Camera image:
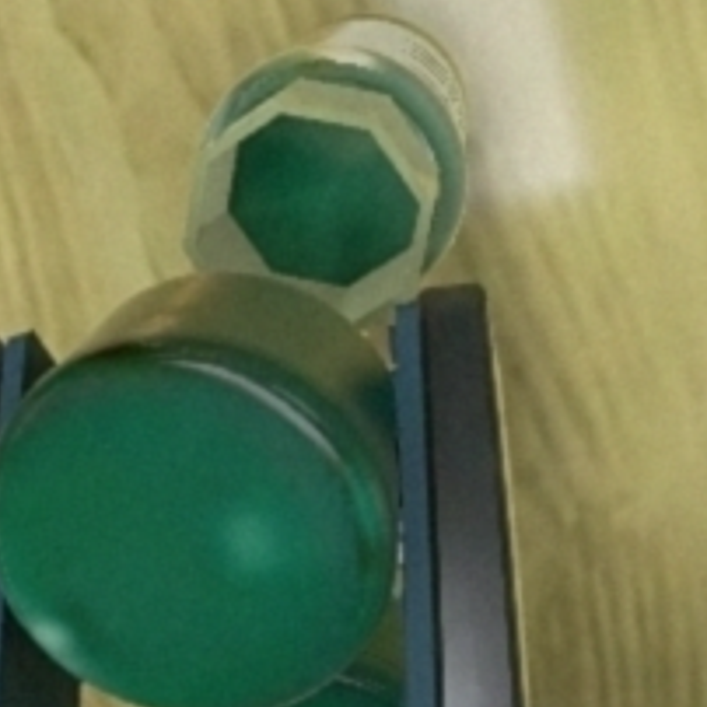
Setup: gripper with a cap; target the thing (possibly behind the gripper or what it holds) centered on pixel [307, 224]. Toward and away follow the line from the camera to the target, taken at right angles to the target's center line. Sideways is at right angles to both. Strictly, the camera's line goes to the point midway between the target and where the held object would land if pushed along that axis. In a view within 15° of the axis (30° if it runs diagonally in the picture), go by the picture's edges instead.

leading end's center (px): (232, 441)
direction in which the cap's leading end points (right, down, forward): [0.18, -0.33, 0.93]
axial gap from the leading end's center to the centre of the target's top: 0.0252 m
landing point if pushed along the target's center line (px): (271, 356)
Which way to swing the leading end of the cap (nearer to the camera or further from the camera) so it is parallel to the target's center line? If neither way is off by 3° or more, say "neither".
neither
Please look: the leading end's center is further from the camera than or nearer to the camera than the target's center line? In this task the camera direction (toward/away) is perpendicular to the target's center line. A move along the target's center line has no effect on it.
further
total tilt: 0°
